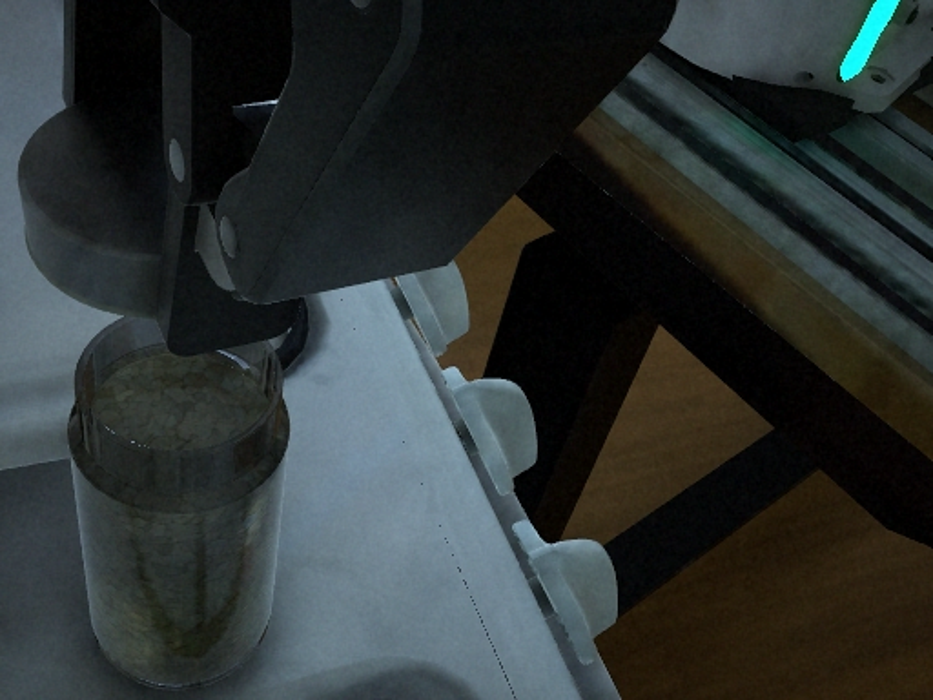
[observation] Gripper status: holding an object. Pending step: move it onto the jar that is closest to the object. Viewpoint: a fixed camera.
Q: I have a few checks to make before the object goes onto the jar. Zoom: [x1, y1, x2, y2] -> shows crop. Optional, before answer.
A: [0, 0, 560, 560]
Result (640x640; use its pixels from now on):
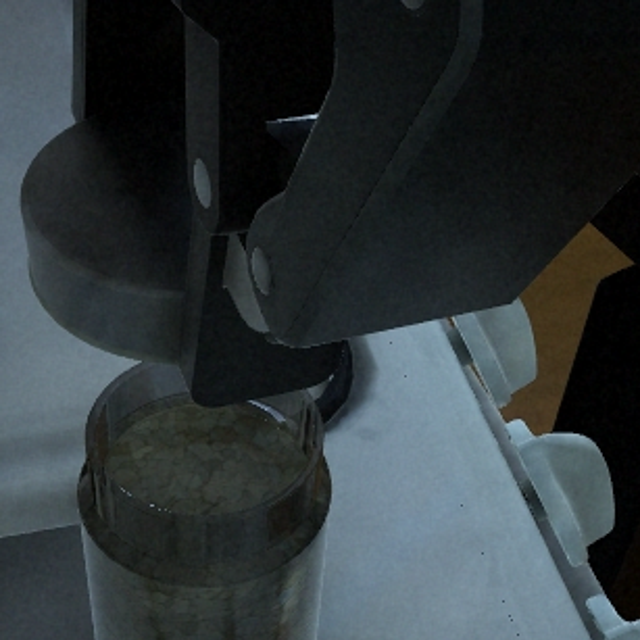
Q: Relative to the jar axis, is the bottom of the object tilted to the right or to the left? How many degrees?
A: Right, 2°
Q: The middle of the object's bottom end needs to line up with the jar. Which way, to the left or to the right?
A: Right
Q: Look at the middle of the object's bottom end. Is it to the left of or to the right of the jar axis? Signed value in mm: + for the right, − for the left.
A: -2.1
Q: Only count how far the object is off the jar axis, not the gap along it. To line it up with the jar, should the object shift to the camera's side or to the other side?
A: the camera's side
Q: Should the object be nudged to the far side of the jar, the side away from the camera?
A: No
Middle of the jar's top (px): [207, 429]
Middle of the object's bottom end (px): [190, 259]
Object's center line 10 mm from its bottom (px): [186, 206]
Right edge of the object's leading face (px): [343, 256]
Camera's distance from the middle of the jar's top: 21.9 cm
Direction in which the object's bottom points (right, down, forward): [-0.14, 0.68, 0.72]
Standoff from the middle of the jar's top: 32.7 mm
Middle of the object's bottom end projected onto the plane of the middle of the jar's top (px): [193, 404]
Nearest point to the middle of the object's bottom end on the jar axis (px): [205, 284]
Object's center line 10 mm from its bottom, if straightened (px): [189, 207]
